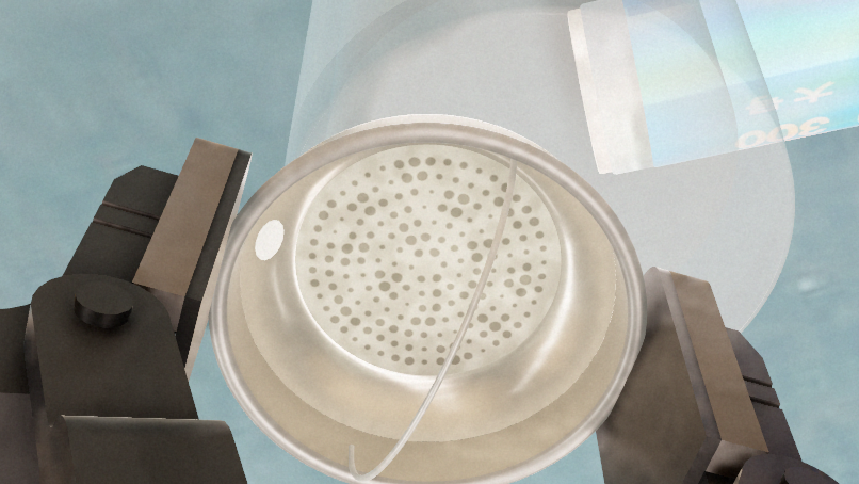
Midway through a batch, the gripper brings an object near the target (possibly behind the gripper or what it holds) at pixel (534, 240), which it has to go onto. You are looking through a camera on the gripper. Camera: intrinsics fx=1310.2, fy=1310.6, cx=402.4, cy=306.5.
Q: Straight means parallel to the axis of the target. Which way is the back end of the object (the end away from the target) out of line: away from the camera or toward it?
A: Toward it
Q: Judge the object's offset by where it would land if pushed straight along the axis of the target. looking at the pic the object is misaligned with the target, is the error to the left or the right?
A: to the left
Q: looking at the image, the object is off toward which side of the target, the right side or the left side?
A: the left side
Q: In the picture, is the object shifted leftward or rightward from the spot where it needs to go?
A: It's shifted leftward.
